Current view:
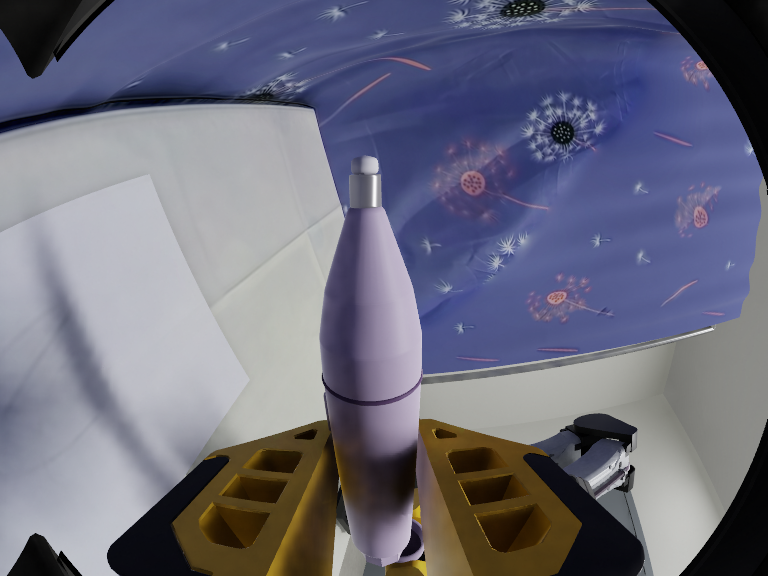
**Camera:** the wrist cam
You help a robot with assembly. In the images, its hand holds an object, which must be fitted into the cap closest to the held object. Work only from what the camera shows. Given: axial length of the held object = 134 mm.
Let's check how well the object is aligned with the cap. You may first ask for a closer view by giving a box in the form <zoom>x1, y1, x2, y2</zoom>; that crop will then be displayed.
<zoom>300, 416, 460, 576</zoom>
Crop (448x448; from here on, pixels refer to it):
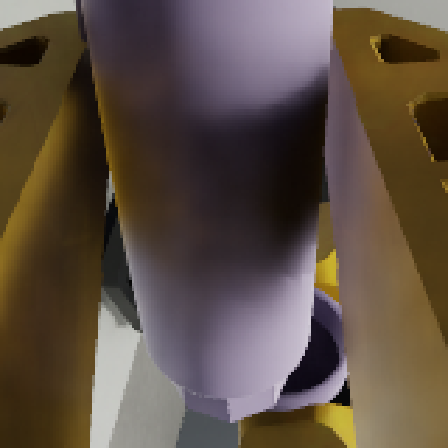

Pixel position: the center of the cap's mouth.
(284, 340)

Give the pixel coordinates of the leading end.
(229, 372)

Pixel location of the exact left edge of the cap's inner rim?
(222, 339)

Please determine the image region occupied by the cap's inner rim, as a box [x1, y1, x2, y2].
[223, 288, 345, 394]

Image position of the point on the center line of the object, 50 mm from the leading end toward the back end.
(217, 180)

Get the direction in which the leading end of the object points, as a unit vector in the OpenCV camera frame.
[0.02, 0.94, 0.35]

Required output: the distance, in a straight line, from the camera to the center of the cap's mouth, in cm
15.3 cm

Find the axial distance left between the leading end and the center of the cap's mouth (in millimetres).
7.0 mm

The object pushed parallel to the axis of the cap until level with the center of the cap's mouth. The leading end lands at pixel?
(230, 383)

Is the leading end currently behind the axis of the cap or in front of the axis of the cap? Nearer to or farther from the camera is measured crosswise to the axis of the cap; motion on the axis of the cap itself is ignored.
in front

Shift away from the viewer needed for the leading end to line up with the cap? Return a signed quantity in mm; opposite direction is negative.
7.4

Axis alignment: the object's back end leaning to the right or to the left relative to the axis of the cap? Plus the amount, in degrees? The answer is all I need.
0°

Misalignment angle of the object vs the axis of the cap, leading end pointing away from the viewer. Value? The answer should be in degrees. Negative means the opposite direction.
-10

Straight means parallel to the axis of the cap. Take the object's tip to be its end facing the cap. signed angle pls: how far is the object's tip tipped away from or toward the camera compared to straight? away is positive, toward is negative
-10°
